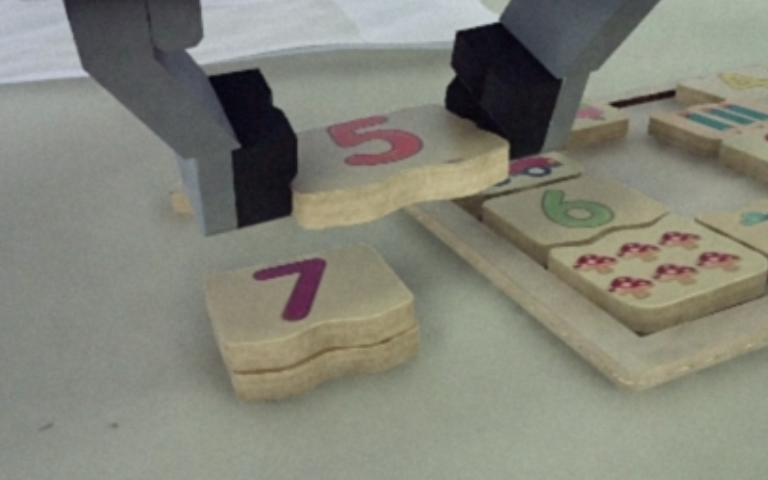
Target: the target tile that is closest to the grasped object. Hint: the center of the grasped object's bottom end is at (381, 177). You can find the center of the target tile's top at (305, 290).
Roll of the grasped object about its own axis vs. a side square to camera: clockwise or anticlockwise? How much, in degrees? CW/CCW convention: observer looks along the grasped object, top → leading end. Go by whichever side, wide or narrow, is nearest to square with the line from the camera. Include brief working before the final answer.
Across its leading end, its midline runs from (280, 202) to (475, 154)
Square to the camera, that would run from (275, 185) to (489, 169)
So it's rolled about 23° anticlockwise
Answer: anticlockwise, 23 degrees
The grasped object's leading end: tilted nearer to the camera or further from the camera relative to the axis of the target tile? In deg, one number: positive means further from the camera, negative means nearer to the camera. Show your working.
Leading end at (381, 177)
10 mm back along its center line: (377, 119)
If it were straight, that would be at (378, 119)
The difference has a component of 0.5 px nearer to the camera
At about 1.97 px/mm, that's 0.5 / 1.97 = 0.3 mm
Its top leans asin(0.3 / 10) = 2° that way, so its leading end points further from the camera
Answer: 2
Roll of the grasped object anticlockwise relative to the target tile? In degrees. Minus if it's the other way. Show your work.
Across its leading end, its midline runs from (280, 202) to (475, 154)
Matched to the target tile, that would run from (278, 200) to (477, 156)
So it's rolled about 3° anticlockwise
Answer: 3
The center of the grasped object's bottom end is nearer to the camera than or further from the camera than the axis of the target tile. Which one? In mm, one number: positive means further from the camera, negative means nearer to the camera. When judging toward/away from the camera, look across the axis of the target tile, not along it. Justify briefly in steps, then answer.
Leading end at (381, 177), target tile at (305, 290)
Gap along the axis ≈ 24.5 mm
Pushed straight on, it lands at (388, 303)
Its miss has a component of 19.9 px nearer to the camera
Scale that way ≈ 2.77 px/mm
Offset = 19.9 / 2.77 = 7.2 mm
Answer: -7.2
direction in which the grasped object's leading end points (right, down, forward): [0.08, 0.87, 0.49]
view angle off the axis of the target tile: 60 degrees
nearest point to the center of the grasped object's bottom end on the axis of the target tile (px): (292, 169)
